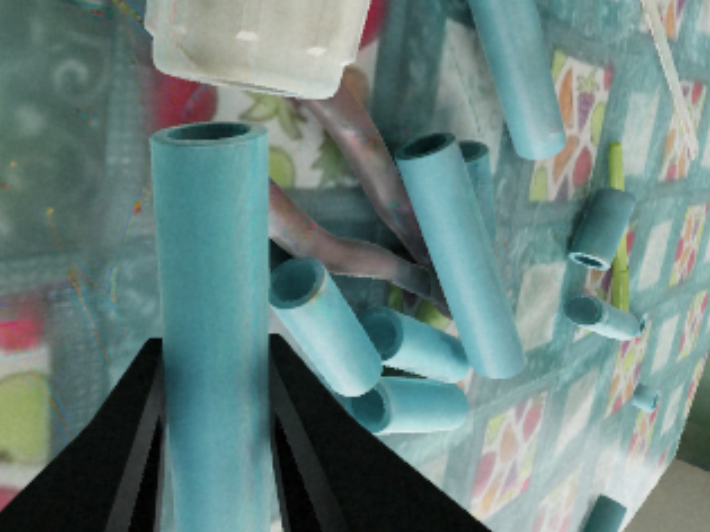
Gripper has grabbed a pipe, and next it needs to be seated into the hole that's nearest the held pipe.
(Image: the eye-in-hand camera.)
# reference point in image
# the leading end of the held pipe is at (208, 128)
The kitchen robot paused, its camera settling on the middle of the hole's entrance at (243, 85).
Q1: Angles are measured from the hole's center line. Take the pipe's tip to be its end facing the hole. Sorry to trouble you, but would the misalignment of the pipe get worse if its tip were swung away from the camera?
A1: No
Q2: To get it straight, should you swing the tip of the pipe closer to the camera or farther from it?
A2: farther
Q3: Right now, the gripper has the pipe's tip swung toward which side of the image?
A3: Left
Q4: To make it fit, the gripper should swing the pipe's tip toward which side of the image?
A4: Right
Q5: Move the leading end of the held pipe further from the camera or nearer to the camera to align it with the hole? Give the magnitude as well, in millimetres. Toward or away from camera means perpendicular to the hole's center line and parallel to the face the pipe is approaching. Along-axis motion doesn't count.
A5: Can't tell exactly from this view: probably between 10.0 mm nearer and 19.0 mm further. A closer look or another angle would help.
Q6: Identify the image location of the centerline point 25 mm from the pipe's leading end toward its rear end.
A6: (212, 259)
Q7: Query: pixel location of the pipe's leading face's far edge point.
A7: (210, 119)
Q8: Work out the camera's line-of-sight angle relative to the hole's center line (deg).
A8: 86.9
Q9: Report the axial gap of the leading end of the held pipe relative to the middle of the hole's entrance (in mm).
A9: 8.6
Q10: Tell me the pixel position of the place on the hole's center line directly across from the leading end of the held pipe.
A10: (235, 130)
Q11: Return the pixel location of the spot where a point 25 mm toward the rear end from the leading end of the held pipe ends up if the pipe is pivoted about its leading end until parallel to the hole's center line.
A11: (187, 262)
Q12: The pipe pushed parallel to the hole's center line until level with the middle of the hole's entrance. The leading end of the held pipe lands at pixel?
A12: (216, 78)
